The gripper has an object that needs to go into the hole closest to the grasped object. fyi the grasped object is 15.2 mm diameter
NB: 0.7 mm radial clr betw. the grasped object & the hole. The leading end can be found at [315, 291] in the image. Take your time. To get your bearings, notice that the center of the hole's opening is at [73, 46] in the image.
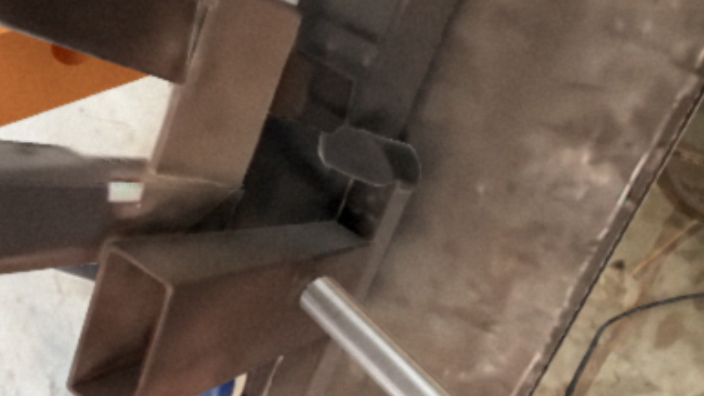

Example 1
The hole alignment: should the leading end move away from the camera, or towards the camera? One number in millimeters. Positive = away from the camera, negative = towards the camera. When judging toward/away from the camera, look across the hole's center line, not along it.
-6

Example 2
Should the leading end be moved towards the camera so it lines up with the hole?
Yes

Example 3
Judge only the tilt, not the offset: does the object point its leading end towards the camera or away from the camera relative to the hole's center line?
Away

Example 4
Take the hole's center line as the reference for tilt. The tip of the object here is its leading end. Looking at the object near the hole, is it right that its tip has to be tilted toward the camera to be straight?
Yes
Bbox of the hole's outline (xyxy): [51, 26, 95, 65]
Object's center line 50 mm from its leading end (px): [407, 381]
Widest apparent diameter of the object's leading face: 42 px
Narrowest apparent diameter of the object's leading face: 22 px
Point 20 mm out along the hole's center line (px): [105, 77]
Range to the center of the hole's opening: 28.9 cm
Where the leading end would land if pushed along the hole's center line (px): [78, 60]
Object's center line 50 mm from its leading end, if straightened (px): [411, 385]
